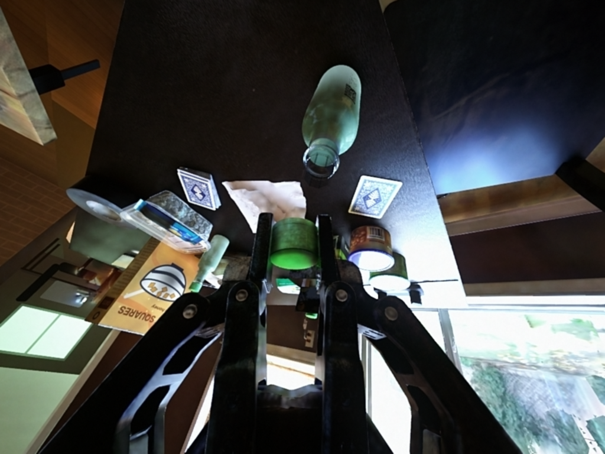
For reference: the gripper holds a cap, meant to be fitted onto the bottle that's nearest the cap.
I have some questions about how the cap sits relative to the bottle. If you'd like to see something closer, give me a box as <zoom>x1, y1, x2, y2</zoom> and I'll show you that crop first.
<zoom>240, 140, 370, 270</zoom>
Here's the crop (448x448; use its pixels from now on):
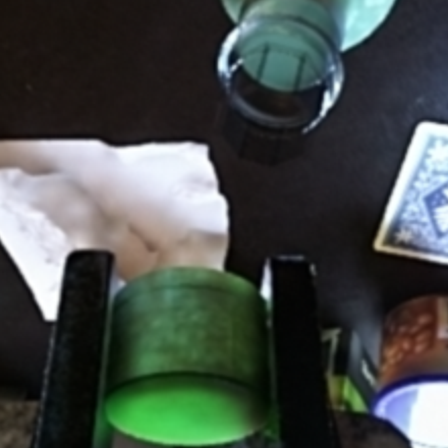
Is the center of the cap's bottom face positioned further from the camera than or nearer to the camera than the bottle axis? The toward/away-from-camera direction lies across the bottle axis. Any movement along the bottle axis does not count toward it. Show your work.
Leading end at (190, 313), bottle at (264, 130)
Gap along the axis ≈ 39.7 mm
Pushed straight on, it lands at (236, 153)
Its miss has a component of 30.0 px further from the camera
Scale that way ≈ 4.06 px/mm
Offset = 30.0 / 4.06 = 7.4 mm
Answer: Further
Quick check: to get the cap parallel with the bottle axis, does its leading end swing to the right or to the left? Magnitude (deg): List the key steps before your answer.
Leading end at (190, 313)
10 mm back along its center line: (188, 367)
If it were straight, that would be at (175, 365)
The difference has a component of 13.2 px to the right
At about 6.51 px/mm, that's 13.2 / 6.51 = 2.0 mm
Its back end leans asin(2.0 / 10) = 12° that way, so its leading end points to the left
Answer: Right, 12 deg
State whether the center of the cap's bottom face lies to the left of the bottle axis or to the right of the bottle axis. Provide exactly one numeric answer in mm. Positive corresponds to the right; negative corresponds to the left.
-4.0
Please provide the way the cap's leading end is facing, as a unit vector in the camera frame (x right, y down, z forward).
[0.01, -0.83, 0.56]
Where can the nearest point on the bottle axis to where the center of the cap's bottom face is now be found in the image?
(222, 293)
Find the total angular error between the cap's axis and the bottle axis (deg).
12 deg
